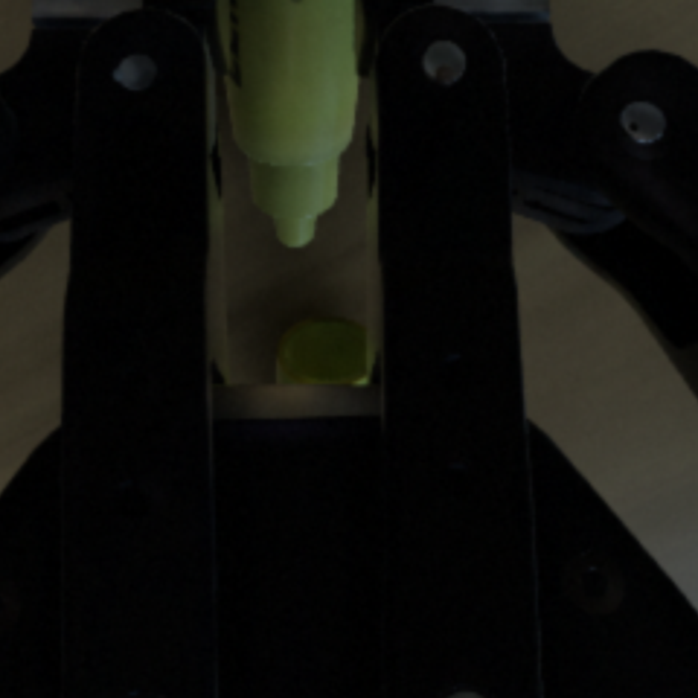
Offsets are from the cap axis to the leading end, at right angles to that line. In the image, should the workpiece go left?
No
